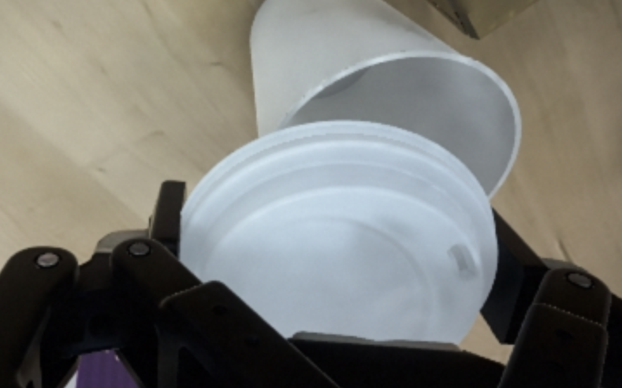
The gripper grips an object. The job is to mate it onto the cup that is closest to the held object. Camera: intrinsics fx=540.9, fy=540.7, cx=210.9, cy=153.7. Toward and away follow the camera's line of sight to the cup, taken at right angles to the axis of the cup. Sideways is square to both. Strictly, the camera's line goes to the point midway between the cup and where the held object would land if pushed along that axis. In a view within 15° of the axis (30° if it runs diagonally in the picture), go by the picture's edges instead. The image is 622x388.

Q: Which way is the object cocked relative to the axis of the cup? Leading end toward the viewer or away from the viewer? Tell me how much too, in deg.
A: Away, 9.9°

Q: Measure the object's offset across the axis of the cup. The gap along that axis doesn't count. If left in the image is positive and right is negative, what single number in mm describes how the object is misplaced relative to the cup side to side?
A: +25 mm

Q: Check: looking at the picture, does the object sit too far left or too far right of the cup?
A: Too far left

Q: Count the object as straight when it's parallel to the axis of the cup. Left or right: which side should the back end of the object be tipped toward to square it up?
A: Right

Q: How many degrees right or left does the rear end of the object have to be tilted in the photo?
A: 3.9° right.
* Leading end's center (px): [329, 261]
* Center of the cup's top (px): [388, 170]
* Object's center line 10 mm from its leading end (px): [334, 288]
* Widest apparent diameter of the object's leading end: 323 px
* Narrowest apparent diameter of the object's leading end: 246 px
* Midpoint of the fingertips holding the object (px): [314, 203]
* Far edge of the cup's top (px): [417, 248]
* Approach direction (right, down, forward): [-0.09, -0.60, 0.80]
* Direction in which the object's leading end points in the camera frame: [0.05, -0.49, 0.87]
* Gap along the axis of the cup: 24 mm
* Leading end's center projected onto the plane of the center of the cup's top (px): [308, 200]
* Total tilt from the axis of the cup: 10.7°
